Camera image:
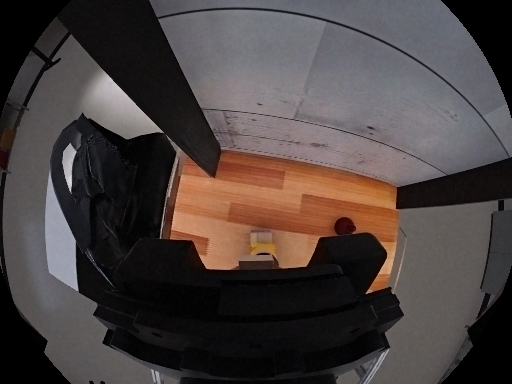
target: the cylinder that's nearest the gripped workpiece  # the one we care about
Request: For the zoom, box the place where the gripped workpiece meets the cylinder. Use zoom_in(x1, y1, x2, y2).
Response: zoom_in(210, 220, 310, 320)
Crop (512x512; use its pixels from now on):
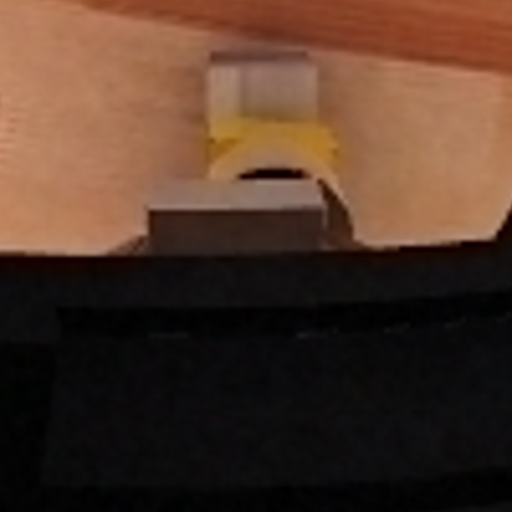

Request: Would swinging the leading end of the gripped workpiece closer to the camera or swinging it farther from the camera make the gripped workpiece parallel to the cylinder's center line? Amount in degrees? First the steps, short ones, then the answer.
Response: Leading end at (235, 252)
10 mm back along its center line: (236, 275)
If it were straight, that would be at (234, 270)
The difference has a component of 6.1 px farther from the camera
At about 5.37 px/mm, that's 6.1 / 5.37 = 1.1 mm
Its rear end leans asin(1.1 / 10) = 6° that way, so its leading end points closer to the camera
So: farther, 6 degrees
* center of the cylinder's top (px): (274, 243)
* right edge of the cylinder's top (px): (357, 237)
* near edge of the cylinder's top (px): (270, 165)
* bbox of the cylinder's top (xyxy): [192, 165, 355, 317]
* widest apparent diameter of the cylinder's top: 165 px
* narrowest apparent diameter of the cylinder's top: 152 px
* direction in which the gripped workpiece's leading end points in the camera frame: [-0.02, 0.00, 1.00]

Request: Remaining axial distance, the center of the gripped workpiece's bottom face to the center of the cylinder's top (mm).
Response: Unclear from this far: probably 0 to 15 mm. A closer look would help.
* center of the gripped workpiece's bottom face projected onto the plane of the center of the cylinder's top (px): (235, 246)
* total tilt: 7 degrees
